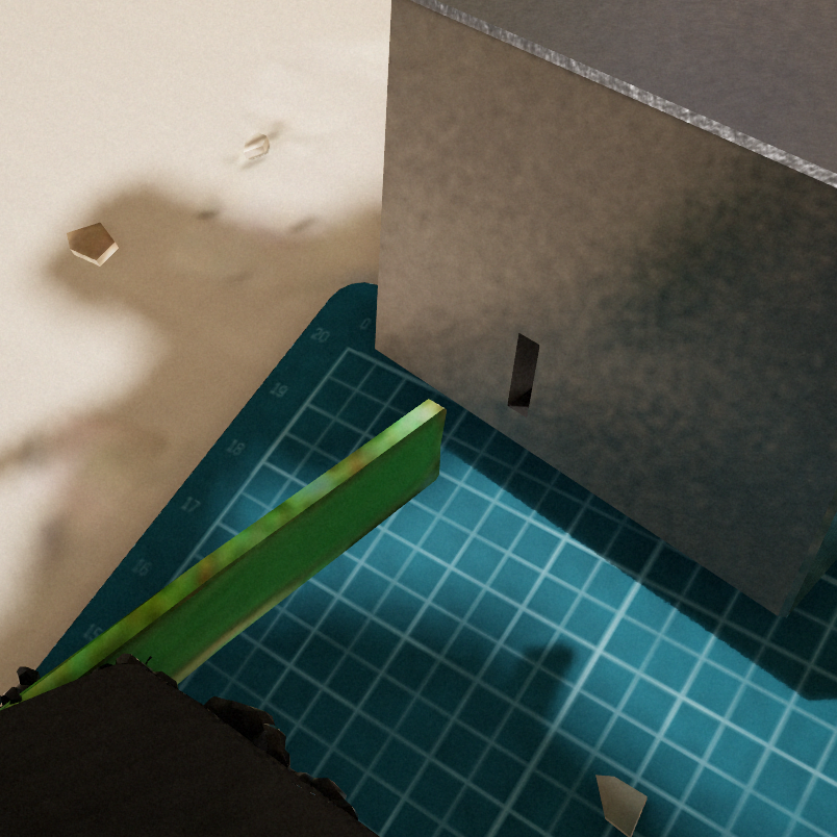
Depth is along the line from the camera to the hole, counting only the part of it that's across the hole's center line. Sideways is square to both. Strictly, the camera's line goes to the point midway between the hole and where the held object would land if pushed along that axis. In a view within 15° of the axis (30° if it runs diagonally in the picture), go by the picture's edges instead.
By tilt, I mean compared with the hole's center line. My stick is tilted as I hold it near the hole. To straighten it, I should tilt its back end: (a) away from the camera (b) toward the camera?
a
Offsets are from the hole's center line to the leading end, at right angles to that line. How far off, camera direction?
4.6 mm too close to the camera.
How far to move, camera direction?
4.6 mm away from the camera.
